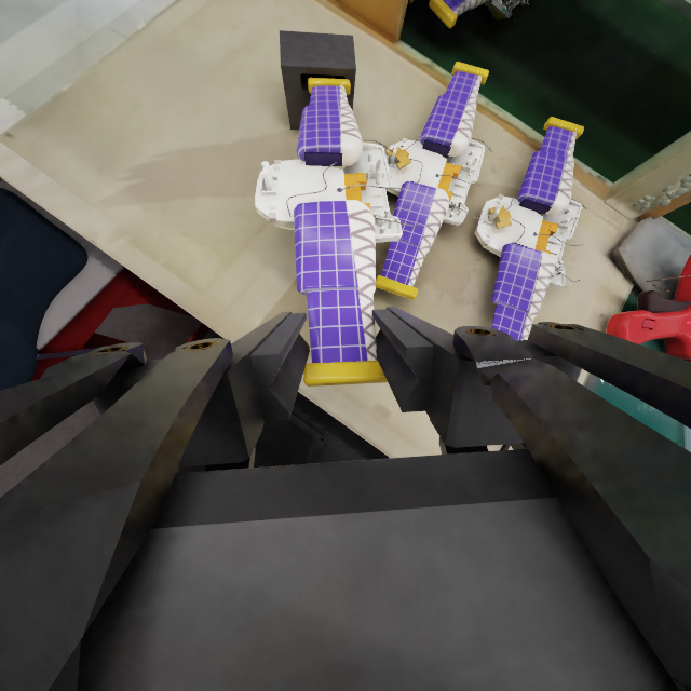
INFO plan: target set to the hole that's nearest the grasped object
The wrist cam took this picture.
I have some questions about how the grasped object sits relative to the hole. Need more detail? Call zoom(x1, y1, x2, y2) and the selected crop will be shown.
zoom(200, 30, 410, 240)
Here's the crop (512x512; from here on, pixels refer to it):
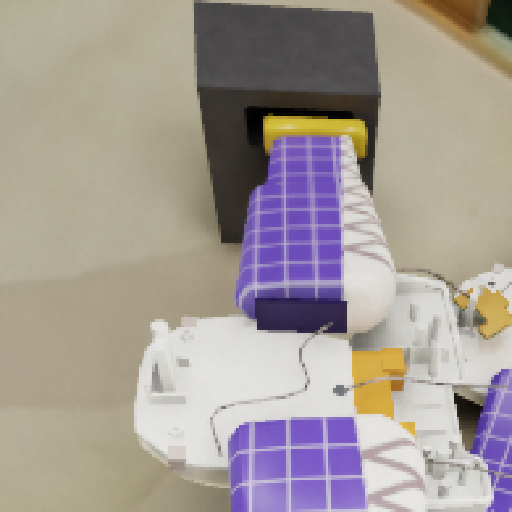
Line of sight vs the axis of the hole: 31 degrees
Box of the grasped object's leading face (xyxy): [263, 113, 365, 149]
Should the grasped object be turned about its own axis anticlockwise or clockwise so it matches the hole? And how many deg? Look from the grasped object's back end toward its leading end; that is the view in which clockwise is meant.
Clockwise, 1 degree
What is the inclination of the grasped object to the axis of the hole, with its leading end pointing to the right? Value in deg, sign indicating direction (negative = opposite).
0
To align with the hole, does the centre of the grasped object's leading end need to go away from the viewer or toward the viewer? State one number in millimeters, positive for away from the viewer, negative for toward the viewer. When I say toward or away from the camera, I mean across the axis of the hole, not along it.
0.0
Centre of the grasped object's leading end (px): (314, 131)
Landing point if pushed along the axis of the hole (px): (314, 128)
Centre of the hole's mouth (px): (300, 129)
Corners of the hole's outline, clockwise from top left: (243, 106), (354, 111), (352, 150), (247, 146)
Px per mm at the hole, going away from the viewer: 3.4
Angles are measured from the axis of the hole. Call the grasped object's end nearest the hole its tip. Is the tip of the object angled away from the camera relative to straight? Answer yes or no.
yes
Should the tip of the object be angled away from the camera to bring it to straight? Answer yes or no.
no
